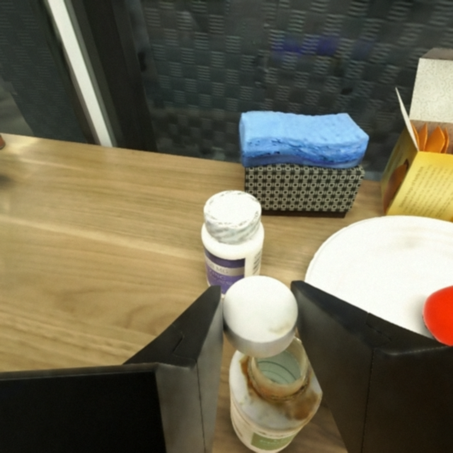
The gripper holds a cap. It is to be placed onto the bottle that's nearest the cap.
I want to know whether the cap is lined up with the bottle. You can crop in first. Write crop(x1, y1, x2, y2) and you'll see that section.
crop(160, 280, 330, 450)
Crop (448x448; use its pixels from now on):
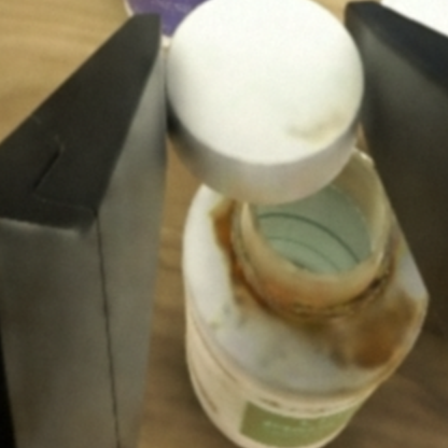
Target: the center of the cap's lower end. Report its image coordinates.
[260, 108]
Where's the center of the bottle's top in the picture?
[319, 203]
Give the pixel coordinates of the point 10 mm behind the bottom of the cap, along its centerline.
[262, 69]
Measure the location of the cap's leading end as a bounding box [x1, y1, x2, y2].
[164, 28, 358, 206]
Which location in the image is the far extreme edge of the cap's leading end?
[280, 30]
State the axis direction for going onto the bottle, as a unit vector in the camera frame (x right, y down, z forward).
[0.02, 0.70, 0.71]
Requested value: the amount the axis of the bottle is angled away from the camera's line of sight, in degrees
22°
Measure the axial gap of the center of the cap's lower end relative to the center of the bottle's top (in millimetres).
18 mm
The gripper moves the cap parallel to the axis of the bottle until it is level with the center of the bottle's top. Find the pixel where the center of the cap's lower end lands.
[253, 161]
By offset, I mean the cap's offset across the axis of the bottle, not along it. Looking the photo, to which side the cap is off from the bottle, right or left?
Left
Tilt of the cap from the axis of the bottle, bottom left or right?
Right
